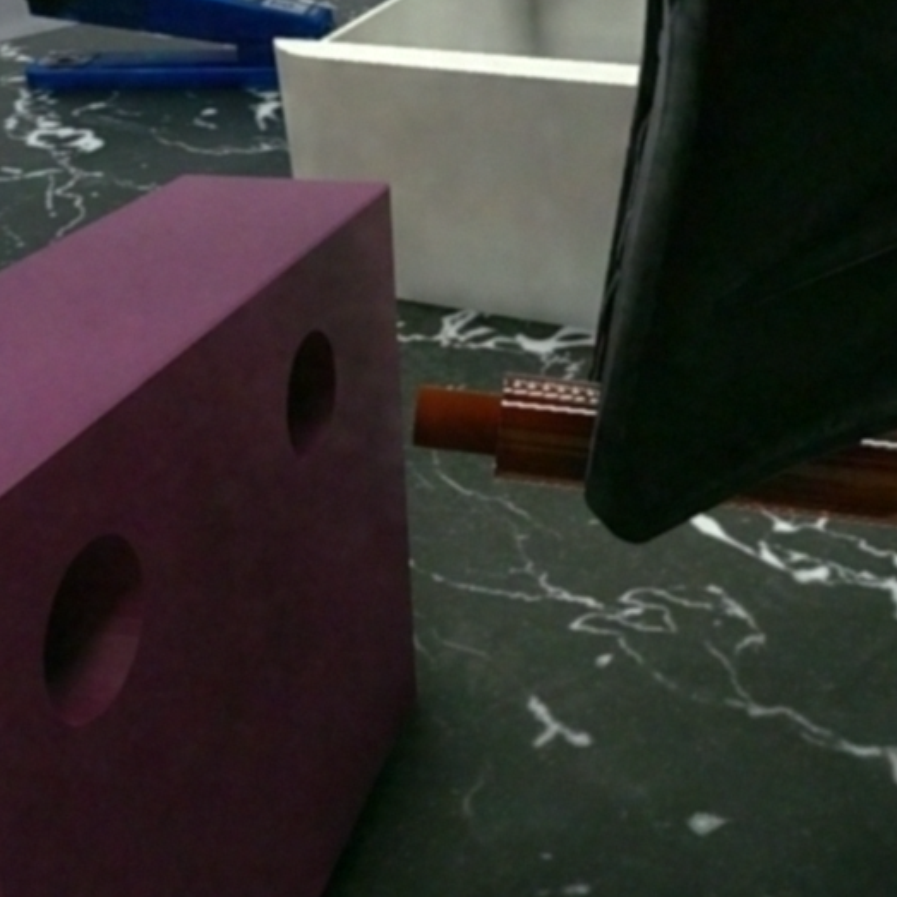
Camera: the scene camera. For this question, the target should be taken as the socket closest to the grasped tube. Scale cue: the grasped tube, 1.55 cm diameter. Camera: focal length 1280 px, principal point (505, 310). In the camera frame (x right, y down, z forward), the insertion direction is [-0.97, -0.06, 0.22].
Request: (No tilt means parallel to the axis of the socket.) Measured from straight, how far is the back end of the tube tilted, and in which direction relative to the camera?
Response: 13.1°, away from the camera
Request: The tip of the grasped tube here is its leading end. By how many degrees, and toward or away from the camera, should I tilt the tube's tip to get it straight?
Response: 13.1 degrees, away from the camera.
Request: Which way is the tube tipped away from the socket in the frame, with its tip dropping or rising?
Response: rising
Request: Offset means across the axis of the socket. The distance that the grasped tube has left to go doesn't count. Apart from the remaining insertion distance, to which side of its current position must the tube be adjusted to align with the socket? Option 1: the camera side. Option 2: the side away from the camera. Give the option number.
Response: 1
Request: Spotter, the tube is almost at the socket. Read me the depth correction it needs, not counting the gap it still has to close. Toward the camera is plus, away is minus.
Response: +3 mm
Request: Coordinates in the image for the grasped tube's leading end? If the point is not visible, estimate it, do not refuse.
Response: (416, 415)
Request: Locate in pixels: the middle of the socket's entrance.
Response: (312, 395)
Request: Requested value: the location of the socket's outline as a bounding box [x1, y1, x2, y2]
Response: [286, 329, 335, 461]
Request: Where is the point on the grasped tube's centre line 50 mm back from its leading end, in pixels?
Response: (757, 456)
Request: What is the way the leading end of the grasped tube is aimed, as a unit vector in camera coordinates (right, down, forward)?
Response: [-0.99, -0.12, 0.00]
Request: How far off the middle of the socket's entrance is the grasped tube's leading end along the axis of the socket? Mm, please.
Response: 15 mm
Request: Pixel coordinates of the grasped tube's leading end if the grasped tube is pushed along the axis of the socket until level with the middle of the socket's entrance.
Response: (319, 407)
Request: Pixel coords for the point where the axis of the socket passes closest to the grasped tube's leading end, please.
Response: (411, 403)
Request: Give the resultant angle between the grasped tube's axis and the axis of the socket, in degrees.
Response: 13.3 deg
